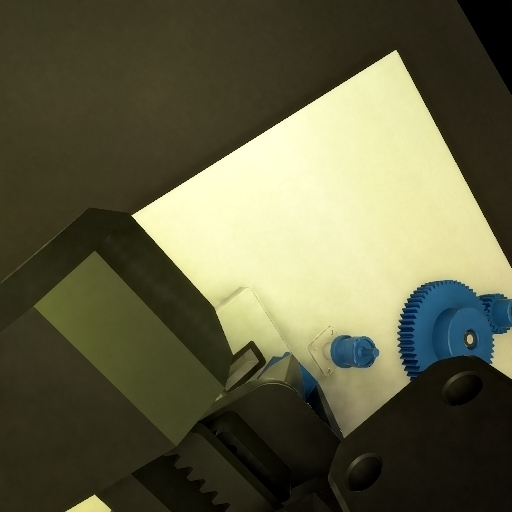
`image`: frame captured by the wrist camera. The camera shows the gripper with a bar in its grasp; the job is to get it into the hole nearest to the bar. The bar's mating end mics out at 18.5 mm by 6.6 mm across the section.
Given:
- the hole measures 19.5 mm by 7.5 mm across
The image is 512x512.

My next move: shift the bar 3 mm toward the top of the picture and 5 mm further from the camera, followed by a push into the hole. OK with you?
No. That move goes the wrong way. Roll the bar 12° clockwise, as seen from its rear end. Move the bar 3 mm toward the top of the picture and 5 mm nearer to the camera. Then push it straight in.
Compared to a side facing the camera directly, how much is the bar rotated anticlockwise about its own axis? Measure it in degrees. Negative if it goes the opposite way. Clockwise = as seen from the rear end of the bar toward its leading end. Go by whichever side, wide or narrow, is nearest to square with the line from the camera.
-33
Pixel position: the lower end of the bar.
(265, 379)
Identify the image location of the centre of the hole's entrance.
(239, 369)
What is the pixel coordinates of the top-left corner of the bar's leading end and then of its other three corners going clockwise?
(273, 356), (283, 366), (257, 404), (246, 393)
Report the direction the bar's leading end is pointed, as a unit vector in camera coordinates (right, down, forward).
[-0.50, 0.12, 0.86]
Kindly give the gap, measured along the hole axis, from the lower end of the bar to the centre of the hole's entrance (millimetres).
13
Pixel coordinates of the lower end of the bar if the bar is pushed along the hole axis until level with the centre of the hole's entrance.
(249, 377)
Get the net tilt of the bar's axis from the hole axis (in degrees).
0
